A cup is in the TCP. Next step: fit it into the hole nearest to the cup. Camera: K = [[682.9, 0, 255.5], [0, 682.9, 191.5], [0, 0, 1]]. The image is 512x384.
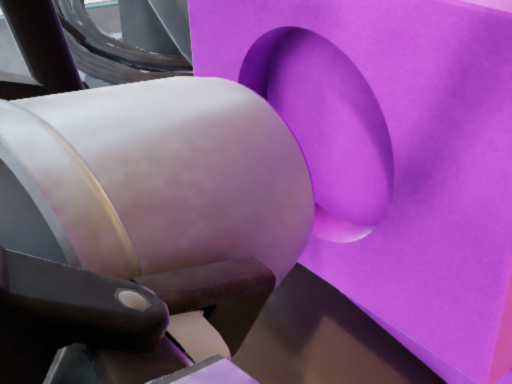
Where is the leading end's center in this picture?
(234, 178)
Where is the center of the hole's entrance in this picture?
(306, 138)
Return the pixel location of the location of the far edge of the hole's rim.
(251, 163)
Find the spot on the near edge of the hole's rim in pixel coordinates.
(380, 106)
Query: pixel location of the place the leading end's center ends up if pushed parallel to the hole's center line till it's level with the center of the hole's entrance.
(305, 147)
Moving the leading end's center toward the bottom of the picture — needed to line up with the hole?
no
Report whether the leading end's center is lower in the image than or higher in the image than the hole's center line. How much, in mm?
lower, 2.2 mm
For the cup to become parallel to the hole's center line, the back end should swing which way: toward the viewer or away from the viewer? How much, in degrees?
away, 10°
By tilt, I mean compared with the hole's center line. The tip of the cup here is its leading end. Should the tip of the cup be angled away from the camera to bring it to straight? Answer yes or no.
no
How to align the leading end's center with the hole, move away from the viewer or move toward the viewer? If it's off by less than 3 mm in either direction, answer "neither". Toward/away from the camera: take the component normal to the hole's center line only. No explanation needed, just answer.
neither
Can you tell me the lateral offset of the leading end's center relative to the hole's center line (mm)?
3.0 mm
